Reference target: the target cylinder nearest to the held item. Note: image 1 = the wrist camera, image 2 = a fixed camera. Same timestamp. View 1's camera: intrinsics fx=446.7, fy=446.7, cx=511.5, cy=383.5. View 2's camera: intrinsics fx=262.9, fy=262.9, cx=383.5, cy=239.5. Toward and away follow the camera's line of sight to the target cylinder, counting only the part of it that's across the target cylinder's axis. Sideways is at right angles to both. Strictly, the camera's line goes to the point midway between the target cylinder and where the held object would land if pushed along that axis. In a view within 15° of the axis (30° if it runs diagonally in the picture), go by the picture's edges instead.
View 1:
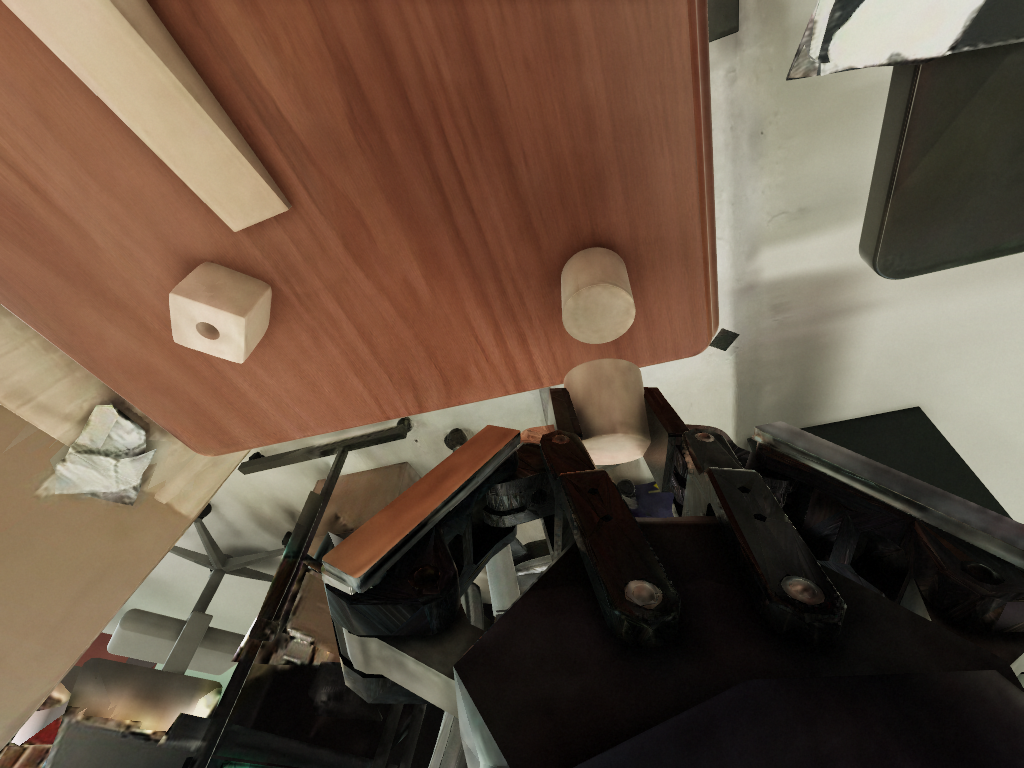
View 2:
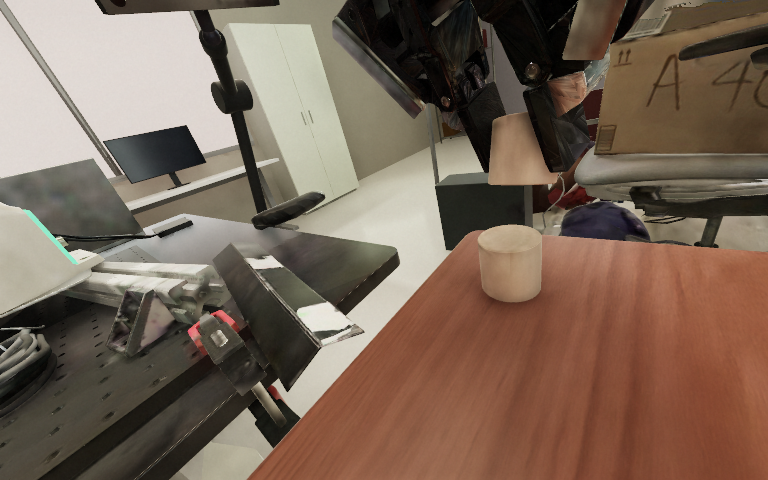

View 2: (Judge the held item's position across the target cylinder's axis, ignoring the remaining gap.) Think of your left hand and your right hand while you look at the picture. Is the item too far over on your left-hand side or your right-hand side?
It's too far over on the right-hand side.
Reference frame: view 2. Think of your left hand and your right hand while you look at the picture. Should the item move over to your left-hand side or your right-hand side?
It should move over to the left-hand side.
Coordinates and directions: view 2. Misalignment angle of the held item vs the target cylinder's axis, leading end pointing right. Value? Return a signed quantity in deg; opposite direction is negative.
-6.7
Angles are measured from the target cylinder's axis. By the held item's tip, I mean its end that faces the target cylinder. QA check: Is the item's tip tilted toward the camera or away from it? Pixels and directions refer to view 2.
The tip is tilted 15.1° toward the camera.
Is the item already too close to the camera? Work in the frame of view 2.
No
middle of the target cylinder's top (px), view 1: (598, 316)
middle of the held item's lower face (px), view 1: (601, 378)
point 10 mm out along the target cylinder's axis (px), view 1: (600, 331)
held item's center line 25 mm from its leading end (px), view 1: (609, 439)
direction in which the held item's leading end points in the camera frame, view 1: [-0.01, -0.86, 0.50]
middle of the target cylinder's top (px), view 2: (508, 237)
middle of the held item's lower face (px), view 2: (520, 183)
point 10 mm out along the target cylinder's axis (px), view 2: (507, 218)
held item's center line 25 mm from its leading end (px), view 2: (525, 127)
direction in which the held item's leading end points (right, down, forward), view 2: [0.04, 0.97, 0.25]
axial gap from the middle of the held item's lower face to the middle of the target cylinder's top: 23 mm
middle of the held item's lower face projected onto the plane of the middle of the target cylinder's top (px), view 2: (522, 226)
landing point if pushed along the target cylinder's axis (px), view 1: (596, 340)
